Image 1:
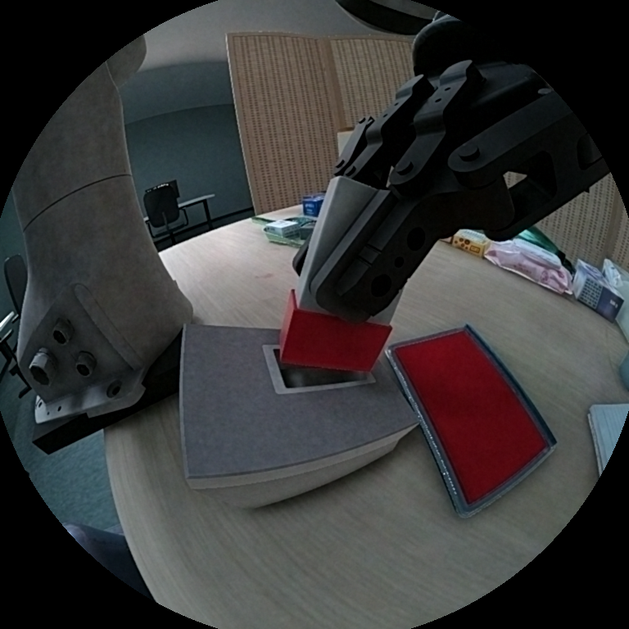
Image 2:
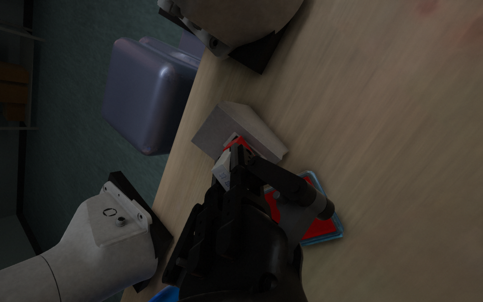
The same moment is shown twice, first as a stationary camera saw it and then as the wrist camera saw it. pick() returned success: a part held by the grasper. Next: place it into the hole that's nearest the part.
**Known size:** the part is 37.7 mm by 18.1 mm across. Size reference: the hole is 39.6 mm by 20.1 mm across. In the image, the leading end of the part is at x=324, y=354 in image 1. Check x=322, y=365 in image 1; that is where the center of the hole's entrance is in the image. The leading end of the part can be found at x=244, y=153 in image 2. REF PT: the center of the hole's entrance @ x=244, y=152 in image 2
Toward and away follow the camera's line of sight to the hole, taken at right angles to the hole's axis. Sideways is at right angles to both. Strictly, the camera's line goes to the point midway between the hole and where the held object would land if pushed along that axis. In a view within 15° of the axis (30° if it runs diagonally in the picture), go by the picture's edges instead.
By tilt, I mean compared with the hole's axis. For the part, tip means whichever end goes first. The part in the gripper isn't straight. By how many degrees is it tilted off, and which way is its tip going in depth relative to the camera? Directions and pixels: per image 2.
8°, tip away from the camera
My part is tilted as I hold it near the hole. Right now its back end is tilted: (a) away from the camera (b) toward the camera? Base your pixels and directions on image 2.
b
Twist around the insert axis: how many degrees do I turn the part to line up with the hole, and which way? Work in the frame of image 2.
16°, counterclockwise
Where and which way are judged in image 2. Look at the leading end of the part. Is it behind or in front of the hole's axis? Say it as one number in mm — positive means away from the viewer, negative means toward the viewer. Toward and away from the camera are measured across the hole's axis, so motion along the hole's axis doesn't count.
-2.0
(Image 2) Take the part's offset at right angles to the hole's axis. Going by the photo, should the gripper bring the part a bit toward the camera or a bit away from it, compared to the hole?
A bit away from the camera, 2.0 mm.
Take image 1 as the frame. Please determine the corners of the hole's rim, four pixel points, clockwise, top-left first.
x=272, y=348, x=348, y=348, x=368, y=379, x=285, y=388
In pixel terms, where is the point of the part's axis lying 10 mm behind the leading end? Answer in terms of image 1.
x=332, y=334
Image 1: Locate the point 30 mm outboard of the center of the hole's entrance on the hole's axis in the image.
x=354, y=309
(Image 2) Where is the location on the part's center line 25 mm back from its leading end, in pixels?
x=239, y=162
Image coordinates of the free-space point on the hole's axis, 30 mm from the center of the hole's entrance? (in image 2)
x=237, y=166
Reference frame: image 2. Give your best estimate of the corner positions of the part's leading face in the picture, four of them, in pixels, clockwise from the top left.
x=228, y=143, x=241, y=135, x=260, y=162, x=247, y=169
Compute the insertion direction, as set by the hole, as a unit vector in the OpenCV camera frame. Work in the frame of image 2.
[0.27, -0.48, 0.84]
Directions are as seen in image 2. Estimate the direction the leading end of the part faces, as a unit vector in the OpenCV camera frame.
[0.22, -0.37, 0.90]
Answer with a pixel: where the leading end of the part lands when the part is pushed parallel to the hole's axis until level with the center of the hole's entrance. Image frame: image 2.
x=245, y=150
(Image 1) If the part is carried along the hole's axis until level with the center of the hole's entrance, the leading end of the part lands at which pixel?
x=320, y=362
